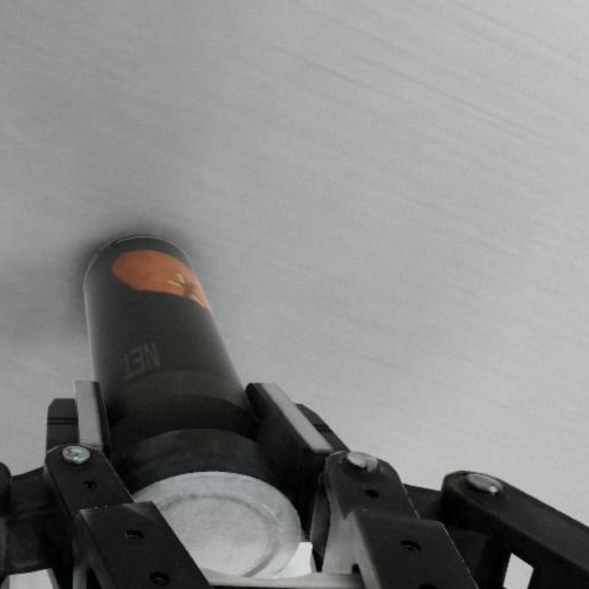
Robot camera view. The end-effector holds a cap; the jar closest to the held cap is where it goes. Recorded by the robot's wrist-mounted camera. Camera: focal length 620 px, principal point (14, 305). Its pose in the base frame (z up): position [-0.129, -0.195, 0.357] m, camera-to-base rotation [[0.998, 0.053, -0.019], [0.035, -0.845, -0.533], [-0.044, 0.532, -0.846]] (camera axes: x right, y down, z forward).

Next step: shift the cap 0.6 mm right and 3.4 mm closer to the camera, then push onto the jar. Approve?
No. That move goes the wrong way. Shift the cap 0.6 mm right and 3.4 mm farther from the camera. Then slide it straight on.

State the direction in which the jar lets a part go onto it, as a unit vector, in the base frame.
[0.00, 0.00, -1.00]

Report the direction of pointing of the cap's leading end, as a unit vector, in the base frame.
[0.00, -0.01, -1.00]

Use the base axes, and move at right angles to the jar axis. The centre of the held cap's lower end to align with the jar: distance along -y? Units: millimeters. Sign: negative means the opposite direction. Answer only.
3.0

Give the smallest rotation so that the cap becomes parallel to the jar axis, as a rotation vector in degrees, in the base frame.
[1, 0, 0]

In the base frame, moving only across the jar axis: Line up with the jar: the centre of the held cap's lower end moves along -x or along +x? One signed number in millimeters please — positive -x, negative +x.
-1.7

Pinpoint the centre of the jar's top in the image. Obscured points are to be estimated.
(182, 457)

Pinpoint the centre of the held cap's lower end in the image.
(189, 495)

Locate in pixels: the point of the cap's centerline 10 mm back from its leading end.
(198, 532)

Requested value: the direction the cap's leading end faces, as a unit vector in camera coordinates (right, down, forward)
[0.04, -0.52, 0.85]

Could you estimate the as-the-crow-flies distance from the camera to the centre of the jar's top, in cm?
16.5 cm

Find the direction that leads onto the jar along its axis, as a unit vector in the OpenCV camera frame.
[0.04, -0.53, 0.85]

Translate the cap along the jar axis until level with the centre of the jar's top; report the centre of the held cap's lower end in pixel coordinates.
(177, 447)
